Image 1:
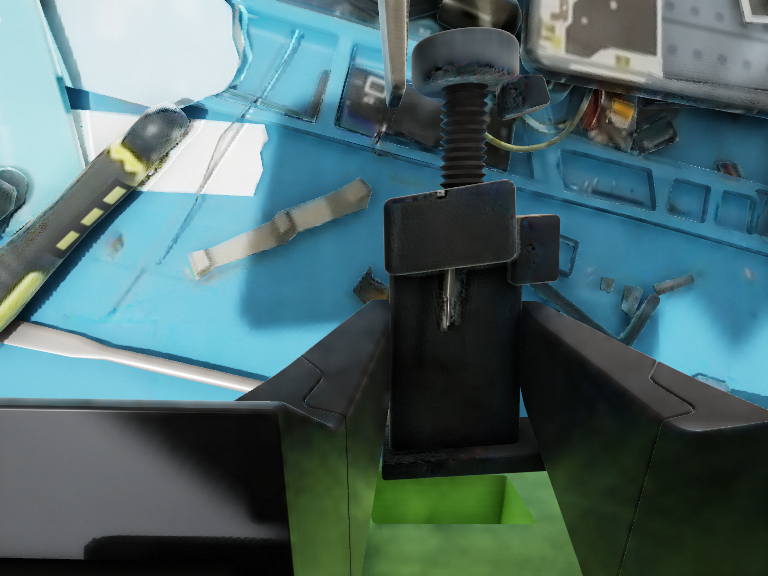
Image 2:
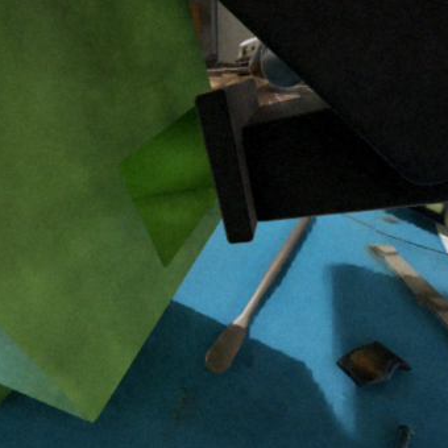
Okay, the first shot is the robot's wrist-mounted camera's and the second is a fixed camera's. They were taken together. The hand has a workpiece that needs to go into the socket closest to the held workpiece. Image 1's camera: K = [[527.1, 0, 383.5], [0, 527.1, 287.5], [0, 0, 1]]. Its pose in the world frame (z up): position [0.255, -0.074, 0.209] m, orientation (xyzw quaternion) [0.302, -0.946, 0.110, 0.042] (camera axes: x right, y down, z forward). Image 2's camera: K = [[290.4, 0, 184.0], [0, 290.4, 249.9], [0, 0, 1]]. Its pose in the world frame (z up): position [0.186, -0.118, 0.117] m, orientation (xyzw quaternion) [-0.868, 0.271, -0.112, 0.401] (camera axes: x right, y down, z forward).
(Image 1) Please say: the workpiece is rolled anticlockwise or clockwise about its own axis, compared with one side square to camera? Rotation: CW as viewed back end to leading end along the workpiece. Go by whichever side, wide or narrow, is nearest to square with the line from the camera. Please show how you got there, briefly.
Across its leading end, its midline runs from (382, 458) to (544, 451)
Square to the camera, that would run from (383, 453) to (546, 456)
So it's rolled about 7° anticlockwise
Answer: anticlockwise
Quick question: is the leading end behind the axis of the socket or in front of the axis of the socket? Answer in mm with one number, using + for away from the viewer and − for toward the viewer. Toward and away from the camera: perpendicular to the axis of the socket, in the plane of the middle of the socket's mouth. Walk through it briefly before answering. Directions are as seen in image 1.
Image 1: leading end at (463, 454), socket at (446, 496)
Image 2: leading end at (233, 148), socket at (185, 175)
Let g be the gap along the axis, d the offset away from image 1's camera, and s the offset to the right in image 1
s ≈ 2.4 mm
In image 1 it looks 8.7 mm out along the axis: 0.87 g + 0.49 d - 0.01 s = 8.7
In image 2 it looks -3.0 mm across the axis (down is positive): 1.0 d + 0.03 s = -3.0
Solving: g = 11.8 mm, d = -3.1 mm
Answer: -3.1
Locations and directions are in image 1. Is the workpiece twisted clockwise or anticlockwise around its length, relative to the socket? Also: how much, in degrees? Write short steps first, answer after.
Across its leading end, its midline runs from (382, 458) to (544, 451)
Matched to the socket, that would run from (382, 462) to (540, 447)
So it's rolled about 7° clockwise
Answer: clockwise, 7°
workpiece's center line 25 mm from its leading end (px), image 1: (460, 338)
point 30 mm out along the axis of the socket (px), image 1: (462, 364)
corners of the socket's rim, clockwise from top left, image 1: (364, 470), (506, 475), (540, 527), (372, 523)
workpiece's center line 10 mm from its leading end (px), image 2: (295, 134)
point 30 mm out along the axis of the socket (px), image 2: (358, 143)
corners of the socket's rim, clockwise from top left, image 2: (113, 159), (202, 101), (225, 185), (165, 269)
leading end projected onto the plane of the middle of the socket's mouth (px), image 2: (176, 160)
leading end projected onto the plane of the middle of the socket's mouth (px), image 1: (456, 506)
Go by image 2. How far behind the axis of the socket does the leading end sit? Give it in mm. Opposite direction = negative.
-2.4
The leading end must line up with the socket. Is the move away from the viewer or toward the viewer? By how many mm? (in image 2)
away, 2.4 mm
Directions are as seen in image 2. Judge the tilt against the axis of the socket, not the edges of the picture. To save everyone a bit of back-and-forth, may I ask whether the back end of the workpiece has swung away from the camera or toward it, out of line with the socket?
Away
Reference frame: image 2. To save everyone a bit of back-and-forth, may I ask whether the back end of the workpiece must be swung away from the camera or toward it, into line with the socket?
Toward
